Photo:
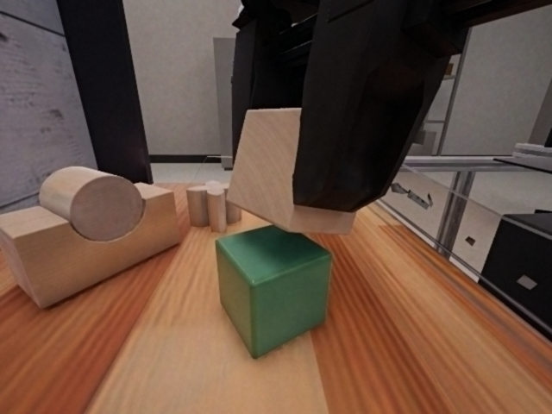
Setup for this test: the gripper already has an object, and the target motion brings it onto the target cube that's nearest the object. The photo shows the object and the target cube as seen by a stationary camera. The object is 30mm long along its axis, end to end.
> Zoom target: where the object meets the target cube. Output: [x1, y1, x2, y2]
[170, 120, 400, 350]
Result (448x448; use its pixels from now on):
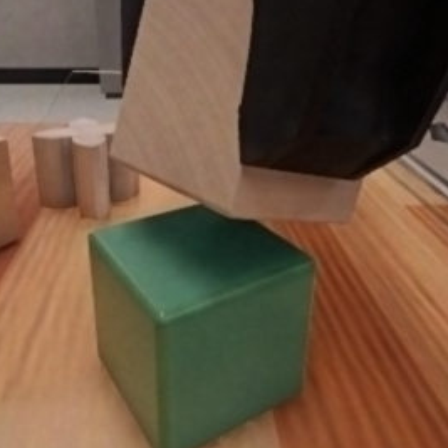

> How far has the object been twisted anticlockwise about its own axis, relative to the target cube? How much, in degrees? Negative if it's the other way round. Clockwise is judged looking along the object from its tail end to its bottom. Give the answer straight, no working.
8

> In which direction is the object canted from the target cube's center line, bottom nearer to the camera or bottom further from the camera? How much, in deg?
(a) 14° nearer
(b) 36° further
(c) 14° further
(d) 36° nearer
a

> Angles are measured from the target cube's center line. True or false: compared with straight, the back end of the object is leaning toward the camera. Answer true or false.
false

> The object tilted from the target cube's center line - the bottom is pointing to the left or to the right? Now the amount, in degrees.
left, 14°

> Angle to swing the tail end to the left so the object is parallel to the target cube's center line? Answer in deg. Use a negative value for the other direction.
14

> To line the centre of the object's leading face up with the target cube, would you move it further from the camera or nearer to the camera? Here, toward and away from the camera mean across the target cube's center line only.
nearer

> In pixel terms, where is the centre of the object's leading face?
(227, 192)

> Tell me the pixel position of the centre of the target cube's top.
(196, 243)

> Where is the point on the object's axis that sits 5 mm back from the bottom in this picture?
(235, 163)

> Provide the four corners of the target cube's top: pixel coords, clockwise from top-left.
(84, 229), (222, 195), (321, 258), (156, 319)

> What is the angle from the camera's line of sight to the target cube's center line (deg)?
60°

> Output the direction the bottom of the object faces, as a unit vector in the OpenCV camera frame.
[-0.25, 0.96, 0.12]

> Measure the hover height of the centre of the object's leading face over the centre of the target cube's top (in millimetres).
8.8 mm

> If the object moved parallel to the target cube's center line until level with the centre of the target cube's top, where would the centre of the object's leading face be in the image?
(226, 239)
